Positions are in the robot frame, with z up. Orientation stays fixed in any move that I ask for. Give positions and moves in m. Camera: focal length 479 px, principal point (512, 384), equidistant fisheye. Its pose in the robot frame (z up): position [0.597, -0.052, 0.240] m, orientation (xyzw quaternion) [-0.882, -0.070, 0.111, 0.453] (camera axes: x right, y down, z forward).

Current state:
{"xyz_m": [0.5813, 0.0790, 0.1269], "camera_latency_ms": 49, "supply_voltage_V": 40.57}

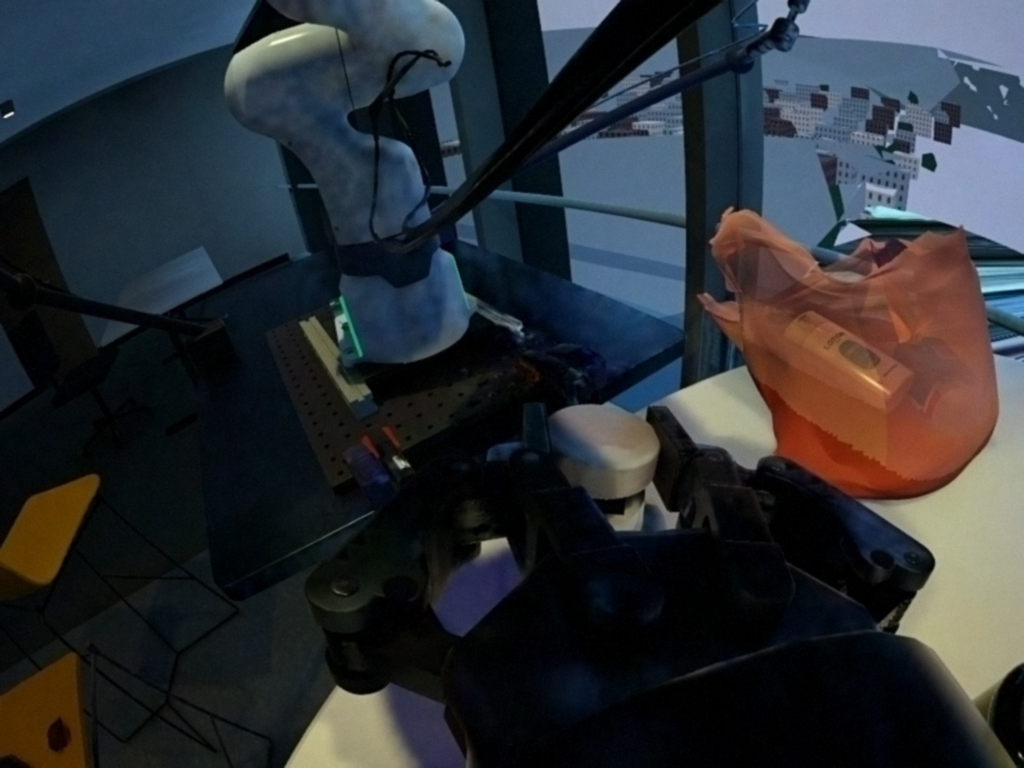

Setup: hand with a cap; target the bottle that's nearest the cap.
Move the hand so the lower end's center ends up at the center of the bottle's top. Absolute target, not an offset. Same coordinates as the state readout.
[0.5813, 0.0807, 0.1104]
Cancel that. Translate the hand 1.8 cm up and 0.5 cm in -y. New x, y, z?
[0.5813, 0.0740, 0.1449]
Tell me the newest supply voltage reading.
40.57 V
